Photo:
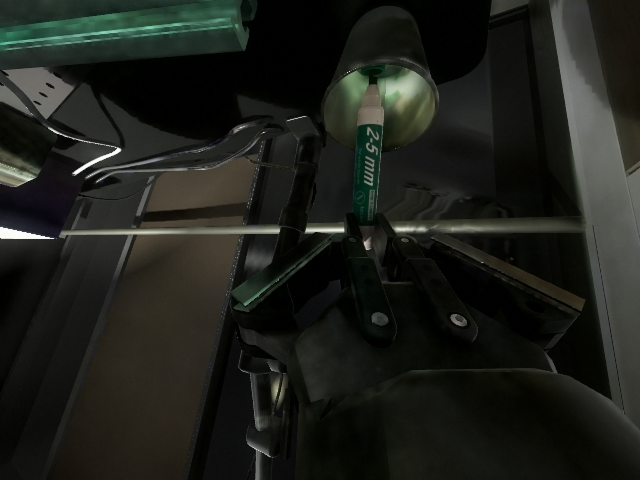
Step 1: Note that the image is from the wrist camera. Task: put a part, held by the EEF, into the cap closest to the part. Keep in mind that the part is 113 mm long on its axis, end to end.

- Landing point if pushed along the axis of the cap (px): (372, 68)
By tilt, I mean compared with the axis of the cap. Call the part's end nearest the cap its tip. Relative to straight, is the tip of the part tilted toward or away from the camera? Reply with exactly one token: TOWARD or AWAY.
AWAY
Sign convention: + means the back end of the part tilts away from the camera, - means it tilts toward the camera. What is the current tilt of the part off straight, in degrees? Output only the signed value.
-6
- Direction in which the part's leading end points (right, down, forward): [0.03, -0.98, -0.21]
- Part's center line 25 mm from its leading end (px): (369, 118)
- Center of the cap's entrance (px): (372, 72)
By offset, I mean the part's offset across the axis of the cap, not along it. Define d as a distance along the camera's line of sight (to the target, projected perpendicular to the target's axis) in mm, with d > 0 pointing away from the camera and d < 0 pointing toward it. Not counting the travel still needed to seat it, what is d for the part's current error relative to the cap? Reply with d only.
-6.0
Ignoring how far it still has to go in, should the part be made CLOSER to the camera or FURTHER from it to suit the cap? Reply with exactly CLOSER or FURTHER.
FURTHER
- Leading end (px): (372, 75)
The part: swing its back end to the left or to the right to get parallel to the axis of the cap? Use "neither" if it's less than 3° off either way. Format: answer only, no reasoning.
neither
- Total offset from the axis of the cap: 6.0 mm
